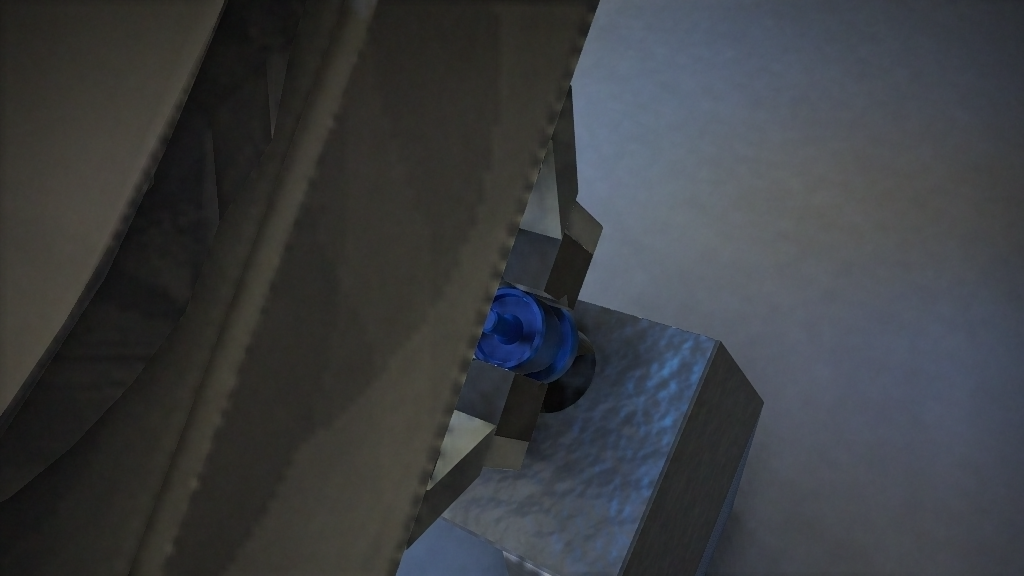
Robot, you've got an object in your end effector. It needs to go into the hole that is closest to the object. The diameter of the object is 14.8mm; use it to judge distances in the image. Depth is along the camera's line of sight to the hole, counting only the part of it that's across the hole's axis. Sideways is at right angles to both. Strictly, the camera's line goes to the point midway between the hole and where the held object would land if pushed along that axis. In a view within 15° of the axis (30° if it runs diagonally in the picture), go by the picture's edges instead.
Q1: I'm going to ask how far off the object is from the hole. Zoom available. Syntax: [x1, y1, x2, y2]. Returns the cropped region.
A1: [450, 220, 700, 470]
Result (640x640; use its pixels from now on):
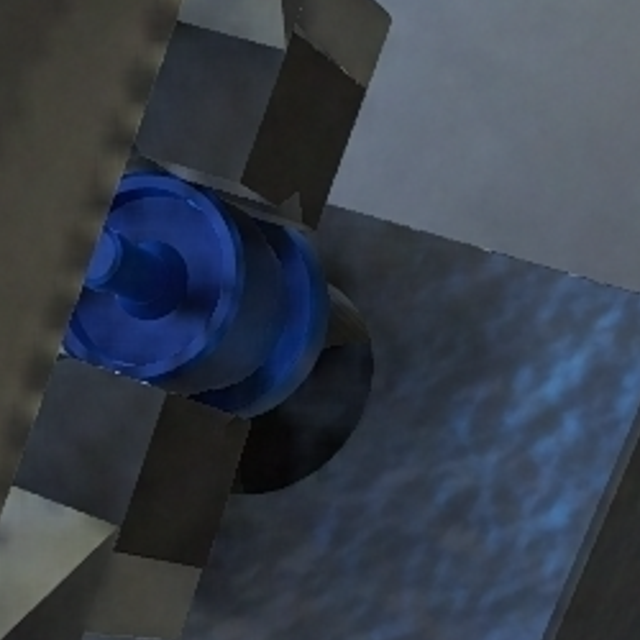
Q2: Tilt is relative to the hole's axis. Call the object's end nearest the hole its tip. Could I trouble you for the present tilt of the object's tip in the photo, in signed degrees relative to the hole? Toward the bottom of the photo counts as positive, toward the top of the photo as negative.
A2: -7°
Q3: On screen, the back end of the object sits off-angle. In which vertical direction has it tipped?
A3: Down
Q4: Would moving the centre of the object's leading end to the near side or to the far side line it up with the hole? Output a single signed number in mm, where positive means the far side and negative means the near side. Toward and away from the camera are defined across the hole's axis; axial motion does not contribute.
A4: -3.5
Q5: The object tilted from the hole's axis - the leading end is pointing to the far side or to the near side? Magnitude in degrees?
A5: 12 degrees to the far side
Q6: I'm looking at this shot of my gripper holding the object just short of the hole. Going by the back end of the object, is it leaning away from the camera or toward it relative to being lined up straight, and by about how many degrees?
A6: Toward the camera, 12°
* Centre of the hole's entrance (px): (263, 381)
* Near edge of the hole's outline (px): (340, 449)
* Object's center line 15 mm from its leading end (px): (143, 275)
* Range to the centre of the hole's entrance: 16.0 cm
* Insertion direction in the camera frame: [0.45, 0.42, 0.79]
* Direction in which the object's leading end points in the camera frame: [0.38, 0.22, 0.90]
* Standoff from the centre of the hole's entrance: 3.3 mm
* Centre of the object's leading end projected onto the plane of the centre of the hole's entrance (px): (249, 332)
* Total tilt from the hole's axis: 14 degrees
